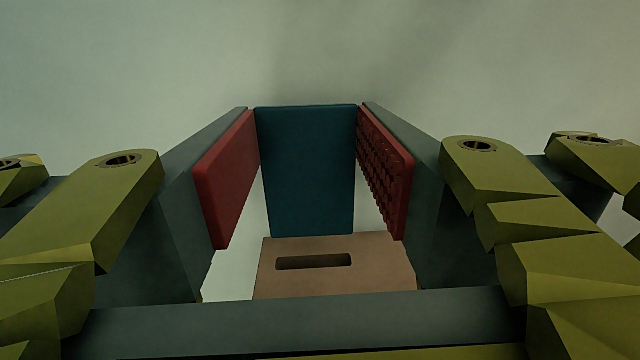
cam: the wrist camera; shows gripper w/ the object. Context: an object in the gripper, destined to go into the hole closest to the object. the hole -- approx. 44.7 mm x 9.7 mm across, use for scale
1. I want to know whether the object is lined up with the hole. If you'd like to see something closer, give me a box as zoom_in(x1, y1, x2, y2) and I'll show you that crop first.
zoom_in(140, 10, 490, 360)
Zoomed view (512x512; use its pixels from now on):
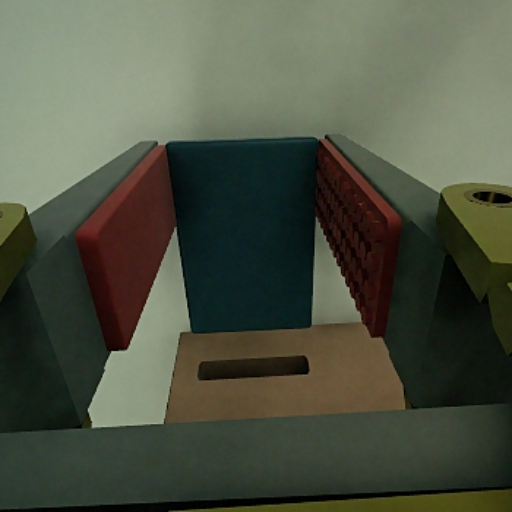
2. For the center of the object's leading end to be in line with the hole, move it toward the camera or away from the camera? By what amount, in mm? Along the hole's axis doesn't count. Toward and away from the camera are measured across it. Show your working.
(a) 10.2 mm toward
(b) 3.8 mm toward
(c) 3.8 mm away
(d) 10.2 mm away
Leading end at [251, 328], hole at [253, 367]
Gap along the axis ≈ 31.8 mm
Pushed straight in, it lands at [255, 389]
Its miss has a component of 21.5 px toward the camera
Scale that way ≈ 2.1 px/mm
Offset = 21.5 / 2.1 = 10.2 mm
Final answer: d
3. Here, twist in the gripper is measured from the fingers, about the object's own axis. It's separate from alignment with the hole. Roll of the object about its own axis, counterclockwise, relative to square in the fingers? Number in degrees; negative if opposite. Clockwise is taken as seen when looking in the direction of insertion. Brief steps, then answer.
Across its leading end, its midline runs from [191, 331] to [311, 325]
Square in the fingers, that would run from [191, 331] to [311, 325]
So it's rolled about 0°
Final answer: 0
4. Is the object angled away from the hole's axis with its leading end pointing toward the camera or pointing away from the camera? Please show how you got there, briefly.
Leading end at [251, 328]
50 mm back along its center line: [244, 184]
If it were straight, that would be at [243, 190]
The difference has a component of 6.9 px away from the camera
At about 1.47 px/mm, that's 6.9 / 1.47 = 4.7 mm
Its tail end leans asin(4.7 / 50) = 5° that way, so its leading end points toward the camera
Final answer: toward
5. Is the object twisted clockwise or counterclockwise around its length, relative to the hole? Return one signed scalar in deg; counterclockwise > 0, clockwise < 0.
0
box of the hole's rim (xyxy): [196, 355, 310, 380]
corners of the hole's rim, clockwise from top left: [199, 361], [306, 355], [310, 374], [196, 380]
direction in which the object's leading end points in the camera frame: [0.03, 0.89, 0.45]
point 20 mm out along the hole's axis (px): [251, 331]
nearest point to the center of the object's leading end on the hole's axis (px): [250, 307]
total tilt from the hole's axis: 5°
